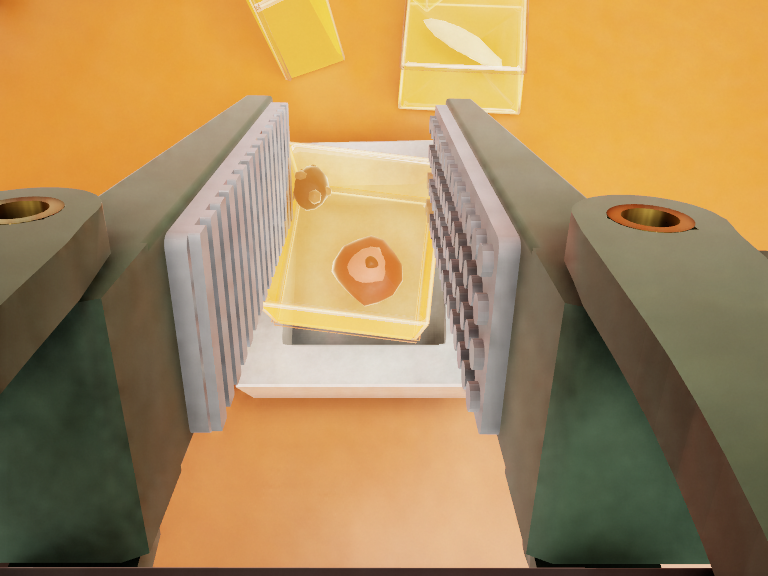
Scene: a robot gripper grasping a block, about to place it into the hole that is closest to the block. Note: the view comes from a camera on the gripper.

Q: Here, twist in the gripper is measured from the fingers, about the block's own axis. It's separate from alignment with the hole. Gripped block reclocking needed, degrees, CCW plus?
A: +6.9°
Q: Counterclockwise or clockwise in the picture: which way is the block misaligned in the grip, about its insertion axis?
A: clockwise
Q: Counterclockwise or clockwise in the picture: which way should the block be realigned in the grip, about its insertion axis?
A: counterclockwise
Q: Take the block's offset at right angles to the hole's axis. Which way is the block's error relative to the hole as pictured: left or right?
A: Left
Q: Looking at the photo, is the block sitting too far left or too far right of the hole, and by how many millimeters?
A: Too far left, 1.7 mm
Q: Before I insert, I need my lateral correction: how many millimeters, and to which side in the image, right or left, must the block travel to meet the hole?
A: 1.7 mm, right
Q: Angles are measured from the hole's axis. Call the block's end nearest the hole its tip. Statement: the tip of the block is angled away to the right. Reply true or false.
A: false
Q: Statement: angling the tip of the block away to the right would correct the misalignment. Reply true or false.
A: true
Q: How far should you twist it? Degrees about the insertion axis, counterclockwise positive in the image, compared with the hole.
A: +6.5
